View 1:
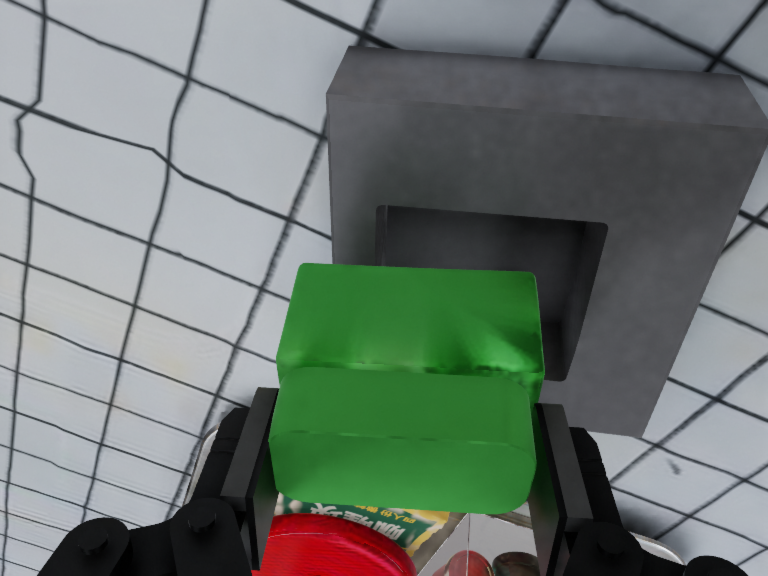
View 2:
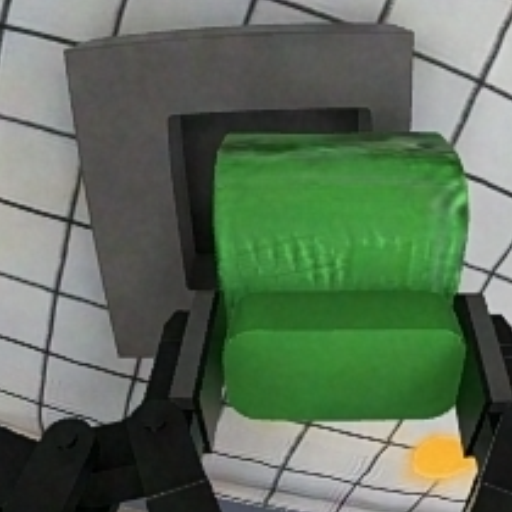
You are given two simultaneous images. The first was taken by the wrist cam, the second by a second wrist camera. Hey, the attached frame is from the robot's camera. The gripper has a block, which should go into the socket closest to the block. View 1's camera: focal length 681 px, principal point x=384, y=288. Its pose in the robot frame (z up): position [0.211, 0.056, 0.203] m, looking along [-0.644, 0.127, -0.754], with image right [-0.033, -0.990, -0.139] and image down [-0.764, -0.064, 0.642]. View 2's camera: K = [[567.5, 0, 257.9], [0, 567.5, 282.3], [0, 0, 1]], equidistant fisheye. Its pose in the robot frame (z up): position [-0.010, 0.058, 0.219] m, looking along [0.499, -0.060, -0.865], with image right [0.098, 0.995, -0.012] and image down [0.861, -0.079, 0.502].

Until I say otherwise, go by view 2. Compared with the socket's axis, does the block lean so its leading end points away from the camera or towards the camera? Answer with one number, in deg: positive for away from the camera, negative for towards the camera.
1.6
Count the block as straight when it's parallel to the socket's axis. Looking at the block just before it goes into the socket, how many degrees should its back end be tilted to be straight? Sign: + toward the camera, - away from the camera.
-1.6°
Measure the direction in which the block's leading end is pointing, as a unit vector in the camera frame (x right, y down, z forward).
[0.08, -0.49, 0.87]
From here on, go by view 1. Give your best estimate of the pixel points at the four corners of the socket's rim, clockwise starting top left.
x=374, y=201, x=612, y=223, x=566, y=382, x=372, y=360
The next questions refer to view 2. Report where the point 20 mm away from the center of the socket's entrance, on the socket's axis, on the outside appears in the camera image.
x=273, y=228
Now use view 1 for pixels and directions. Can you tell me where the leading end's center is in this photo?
x=412, y=345
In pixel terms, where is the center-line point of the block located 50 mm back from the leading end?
x=405, y=493
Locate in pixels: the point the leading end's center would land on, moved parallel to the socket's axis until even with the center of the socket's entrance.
x=420, y=294
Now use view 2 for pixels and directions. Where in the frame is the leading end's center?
x=333, y=229
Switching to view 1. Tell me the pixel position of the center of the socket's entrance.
x=478, y=299
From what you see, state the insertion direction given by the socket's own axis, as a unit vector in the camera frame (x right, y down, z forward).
[0.14, -0.64, 0.75]
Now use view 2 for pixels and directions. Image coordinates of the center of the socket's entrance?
x=272, y=204
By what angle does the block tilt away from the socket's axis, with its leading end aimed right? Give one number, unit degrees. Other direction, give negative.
4.0
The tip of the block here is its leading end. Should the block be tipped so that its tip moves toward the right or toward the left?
Its tip should move toward the left.
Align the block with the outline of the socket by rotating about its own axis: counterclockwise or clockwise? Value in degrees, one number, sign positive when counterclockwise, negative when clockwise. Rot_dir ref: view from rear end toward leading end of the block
-0.3
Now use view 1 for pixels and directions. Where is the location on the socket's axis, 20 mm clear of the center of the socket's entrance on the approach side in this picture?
x=476, y=343
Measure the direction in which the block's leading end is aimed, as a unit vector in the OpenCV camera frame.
[0.07, -0.66, 0.75]
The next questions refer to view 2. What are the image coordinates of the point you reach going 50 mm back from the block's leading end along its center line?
x=339, y=315
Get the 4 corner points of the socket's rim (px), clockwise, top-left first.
x=164, y=115, x=372, y=107, x=366, y=284, x=185, y=290
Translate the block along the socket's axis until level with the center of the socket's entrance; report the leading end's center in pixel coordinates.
x=326, y=201
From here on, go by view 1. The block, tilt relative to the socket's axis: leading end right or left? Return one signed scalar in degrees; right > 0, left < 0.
-4.1
